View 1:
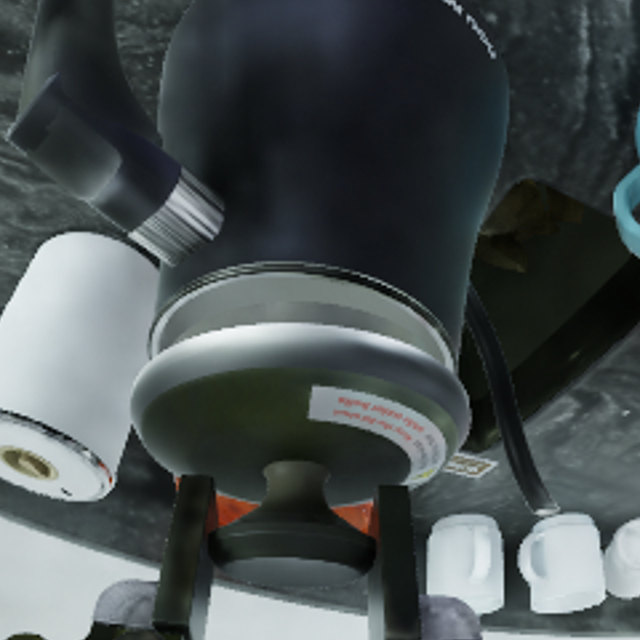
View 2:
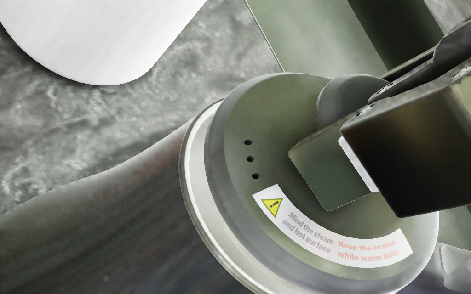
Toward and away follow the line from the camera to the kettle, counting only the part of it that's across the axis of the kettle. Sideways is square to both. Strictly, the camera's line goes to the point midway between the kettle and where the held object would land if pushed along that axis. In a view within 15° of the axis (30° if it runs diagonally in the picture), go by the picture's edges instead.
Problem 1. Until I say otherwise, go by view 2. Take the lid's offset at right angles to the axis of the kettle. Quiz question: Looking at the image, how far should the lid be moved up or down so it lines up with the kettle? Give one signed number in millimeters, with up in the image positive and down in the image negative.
+3.6 mm
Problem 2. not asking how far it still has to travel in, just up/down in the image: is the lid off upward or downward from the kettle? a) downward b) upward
a
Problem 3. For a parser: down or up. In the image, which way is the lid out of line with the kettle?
down
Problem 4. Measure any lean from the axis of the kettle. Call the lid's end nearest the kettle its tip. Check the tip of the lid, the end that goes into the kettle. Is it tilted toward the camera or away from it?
Away from it
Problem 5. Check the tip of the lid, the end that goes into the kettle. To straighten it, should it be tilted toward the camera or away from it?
Toward the camera
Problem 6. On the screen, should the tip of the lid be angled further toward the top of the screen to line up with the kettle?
Yes
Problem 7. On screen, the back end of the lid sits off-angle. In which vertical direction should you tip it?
Down
